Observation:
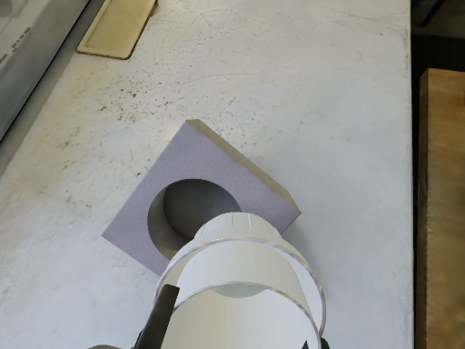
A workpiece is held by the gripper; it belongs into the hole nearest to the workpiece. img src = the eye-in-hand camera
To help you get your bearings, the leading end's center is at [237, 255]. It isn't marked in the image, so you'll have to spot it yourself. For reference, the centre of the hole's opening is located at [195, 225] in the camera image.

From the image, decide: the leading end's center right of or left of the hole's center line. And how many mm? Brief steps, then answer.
Leading end at [237, 255], hole at [195, 225]
Gap along the axis ≈ 33.9 mm
Pushed straight in, it lands at [238, 230]
Its miss has a component of 43.1 px right
Scale that way ≈ 1.34 px/mm
Offset = 43.1 / 1.34 = 32.2 mm
=> right, 32.2 mm
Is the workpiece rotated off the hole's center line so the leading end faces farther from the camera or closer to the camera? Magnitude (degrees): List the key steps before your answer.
Leading end at [237, 255]
50 mm back along its center line: [238, 321]
If it were straight, that would be at [236, 323]
The difference has a component of 2.6 px closer to the camera
At about 2.03 px/mm, that's 2.6 / 2.03 = 1.3 mm
Its tail end leans asin(1.3 / 50) = 1° that way, so its leading end points farther from the camera
=> farther, 1°
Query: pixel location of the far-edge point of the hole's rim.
[187, 267]
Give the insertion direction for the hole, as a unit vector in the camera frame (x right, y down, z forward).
[0.03, -0.23, 0.97]
